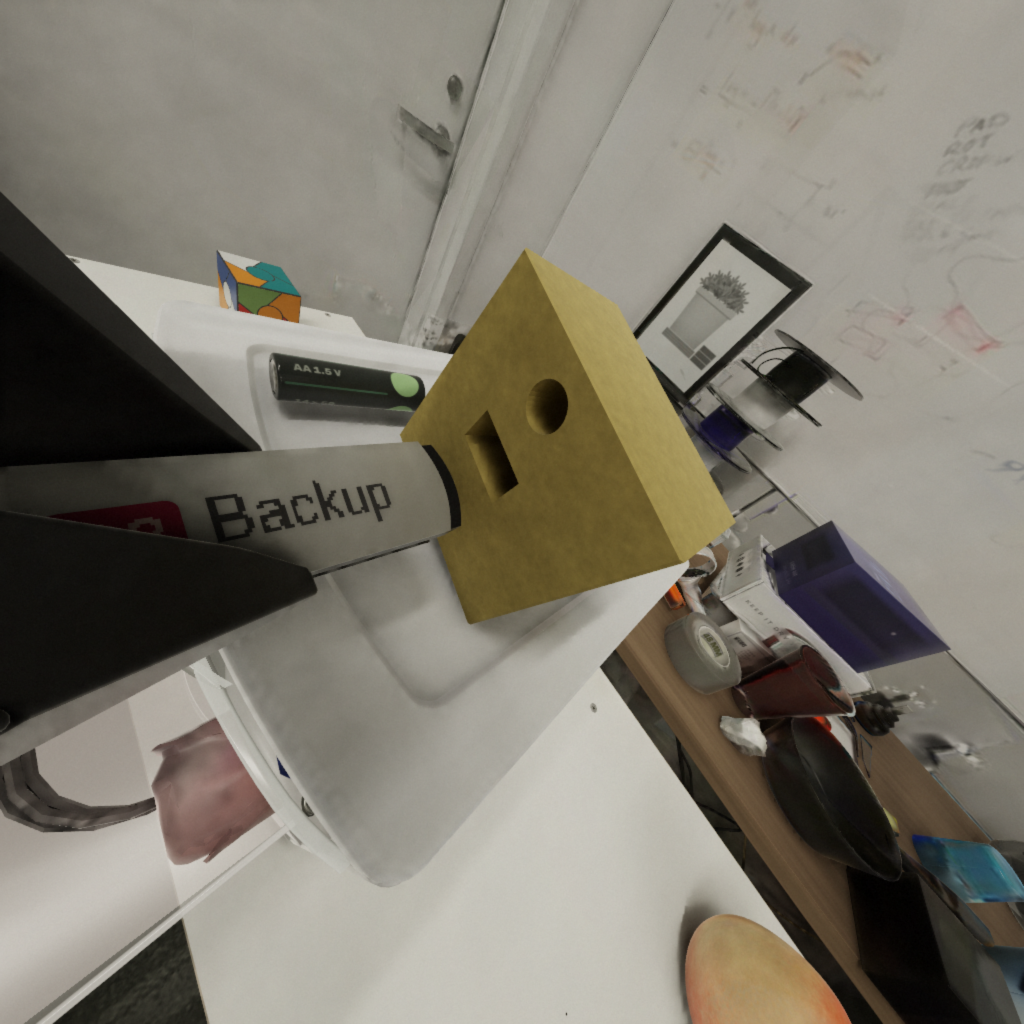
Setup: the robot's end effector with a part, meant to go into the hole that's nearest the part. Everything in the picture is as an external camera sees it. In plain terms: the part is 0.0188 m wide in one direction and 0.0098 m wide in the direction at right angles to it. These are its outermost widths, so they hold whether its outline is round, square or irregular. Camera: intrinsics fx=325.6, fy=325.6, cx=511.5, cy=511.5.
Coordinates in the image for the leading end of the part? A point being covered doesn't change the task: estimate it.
x=446, y=489
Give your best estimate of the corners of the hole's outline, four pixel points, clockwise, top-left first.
x=487, y=409, x=518, y=483, x=491, y=503, x=464, y=434
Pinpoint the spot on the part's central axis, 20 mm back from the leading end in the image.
x=350, y=508
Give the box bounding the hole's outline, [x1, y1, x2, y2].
[464, 409, 518, 503]
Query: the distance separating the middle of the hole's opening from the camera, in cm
8.1 cm
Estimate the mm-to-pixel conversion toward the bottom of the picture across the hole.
4.1
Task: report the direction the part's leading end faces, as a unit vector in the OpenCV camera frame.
[0.69, -0.21, 0.69]
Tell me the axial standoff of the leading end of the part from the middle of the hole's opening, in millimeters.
13.7
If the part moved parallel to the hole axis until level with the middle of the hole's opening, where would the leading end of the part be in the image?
x=492, y=484
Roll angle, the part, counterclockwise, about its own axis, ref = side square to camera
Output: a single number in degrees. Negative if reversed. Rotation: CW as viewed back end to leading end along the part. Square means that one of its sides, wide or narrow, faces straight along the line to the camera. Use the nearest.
15
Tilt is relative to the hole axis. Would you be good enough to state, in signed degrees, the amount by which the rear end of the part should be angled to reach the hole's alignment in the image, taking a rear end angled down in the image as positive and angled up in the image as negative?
-3°
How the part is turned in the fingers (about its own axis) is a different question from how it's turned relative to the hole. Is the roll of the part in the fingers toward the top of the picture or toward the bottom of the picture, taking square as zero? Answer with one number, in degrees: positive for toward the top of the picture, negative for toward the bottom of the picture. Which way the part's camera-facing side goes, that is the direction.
-14
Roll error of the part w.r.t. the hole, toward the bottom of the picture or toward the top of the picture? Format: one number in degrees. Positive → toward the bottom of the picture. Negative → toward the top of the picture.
5
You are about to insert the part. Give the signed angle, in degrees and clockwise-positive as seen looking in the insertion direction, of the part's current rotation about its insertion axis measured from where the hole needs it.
+5°
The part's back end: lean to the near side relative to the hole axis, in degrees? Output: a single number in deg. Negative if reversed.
0
